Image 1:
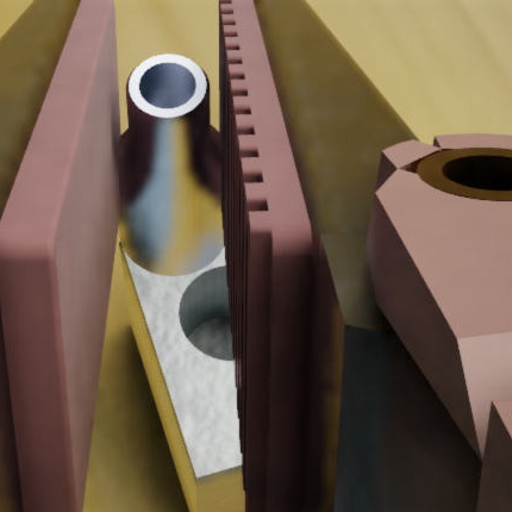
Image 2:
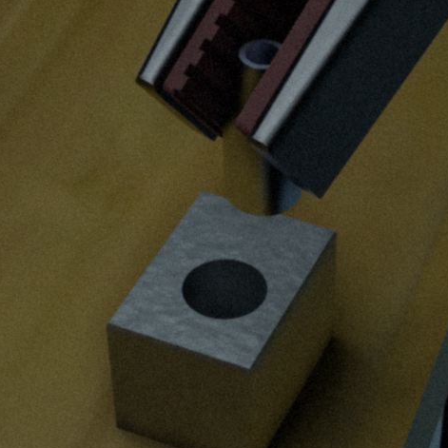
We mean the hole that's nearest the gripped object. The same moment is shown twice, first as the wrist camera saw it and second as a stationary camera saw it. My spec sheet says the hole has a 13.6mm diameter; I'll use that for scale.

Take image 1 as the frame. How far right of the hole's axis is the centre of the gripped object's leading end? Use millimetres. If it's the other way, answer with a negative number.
-7
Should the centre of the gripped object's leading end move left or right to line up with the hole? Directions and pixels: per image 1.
right
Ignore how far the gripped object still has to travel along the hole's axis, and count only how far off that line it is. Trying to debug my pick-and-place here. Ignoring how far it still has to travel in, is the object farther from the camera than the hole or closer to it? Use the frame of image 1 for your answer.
Closer
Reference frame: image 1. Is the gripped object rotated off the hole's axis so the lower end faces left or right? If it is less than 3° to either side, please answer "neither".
neither
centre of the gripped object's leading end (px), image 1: (173, 230)
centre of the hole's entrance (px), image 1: (232, 312)
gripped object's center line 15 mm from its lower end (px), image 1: (170, 150)
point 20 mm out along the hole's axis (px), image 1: (236, 231)
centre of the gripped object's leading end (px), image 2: (263, 191)
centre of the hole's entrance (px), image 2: (224, 288)
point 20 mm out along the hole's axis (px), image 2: (221, 194)
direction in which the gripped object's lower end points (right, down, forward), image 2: [-0.05, 0.66, 0.75]
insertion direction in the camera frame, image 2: [-0.05, 0.65, 0.76]
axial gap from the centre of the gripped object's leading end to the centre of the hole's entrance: 23 mm
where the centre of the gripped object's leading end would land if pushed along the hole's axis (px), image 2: (264, 302)
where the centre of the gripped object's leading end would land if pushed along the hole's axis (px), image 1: (178, 325)
